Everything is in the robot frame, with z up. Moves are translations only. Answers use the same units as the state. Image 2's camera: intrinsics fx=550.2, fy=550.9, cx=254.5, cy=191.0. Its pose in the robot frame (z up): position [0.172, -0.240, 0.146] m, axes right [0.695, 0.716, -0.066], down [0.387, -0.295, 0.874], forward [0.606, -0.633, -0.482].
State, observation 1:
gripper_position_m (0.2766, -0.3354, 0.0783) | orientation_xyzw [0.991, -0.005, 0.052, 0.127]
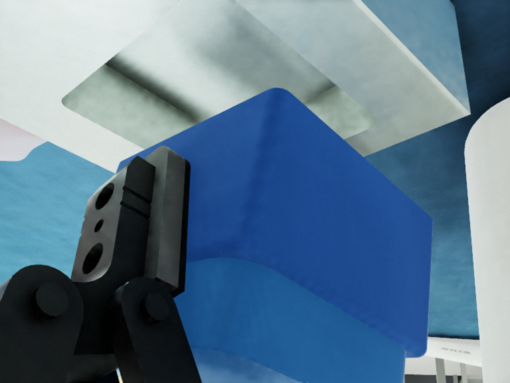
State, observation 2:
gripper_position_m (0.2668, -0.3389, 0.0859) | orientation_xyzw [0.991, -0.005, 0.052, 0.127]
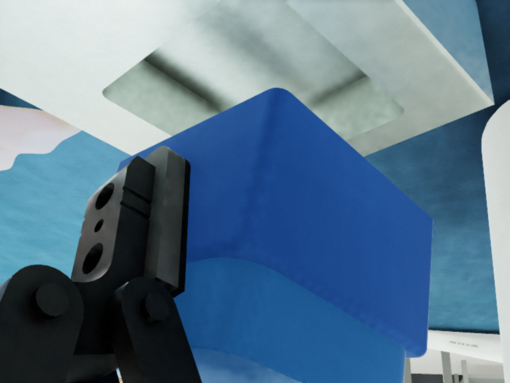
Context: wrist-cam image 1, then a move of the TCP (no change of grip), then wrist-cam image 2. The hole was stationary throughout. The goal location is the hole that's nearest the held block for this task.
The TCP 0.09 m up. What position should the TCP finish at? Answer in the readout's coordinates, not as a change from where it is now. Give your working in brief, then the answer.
Now at (0.2668, -0.3389, 0.0859)
Move by (0.0000, 0.0000, 0.0900)
x: 0.2668 + 0.0000 = 0.2668
y: -0.3389 + 0.0000 = -0.3389
z: 0.0859 + 0.0900 = 0.1759
Answer: (0.2668, -0.3389, 0.1759)
